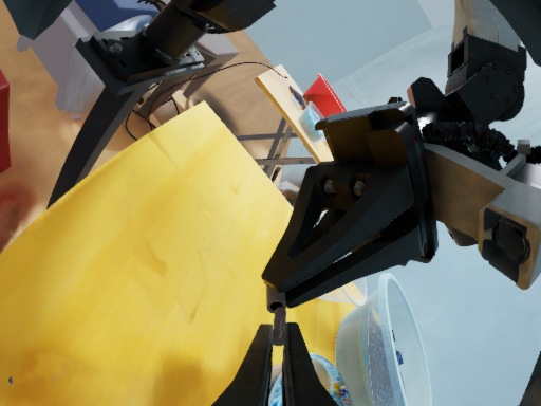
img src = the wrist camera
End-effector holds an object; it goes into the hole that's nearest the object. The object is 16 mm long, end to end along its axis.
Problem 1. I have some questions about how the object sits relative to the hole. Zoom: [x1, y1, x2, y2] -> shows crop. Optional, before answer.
[220, 260, 330, 370]
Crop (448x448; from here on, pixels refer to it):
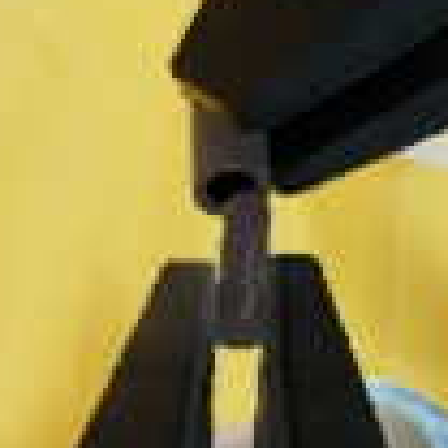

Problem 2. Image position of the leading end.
[249, 204]

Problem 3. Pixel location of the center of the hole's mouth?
[231, 191]

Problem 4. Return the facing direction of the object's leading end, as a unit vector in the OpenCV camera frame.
[0.10, -0.49, 0.87]

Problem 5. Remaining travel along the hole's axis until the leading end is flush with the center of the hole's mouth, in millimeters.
2 mm

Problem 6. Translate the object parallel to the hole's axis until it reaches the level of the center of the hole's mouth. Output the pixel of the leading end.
[248, 191]

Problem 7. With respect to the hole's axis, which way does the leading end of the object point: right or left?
right

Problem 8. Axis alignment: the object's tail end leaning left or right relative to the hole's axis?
left

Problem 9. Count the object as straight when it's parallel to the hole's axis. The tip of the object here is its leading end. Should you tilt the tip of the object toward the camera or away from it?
away
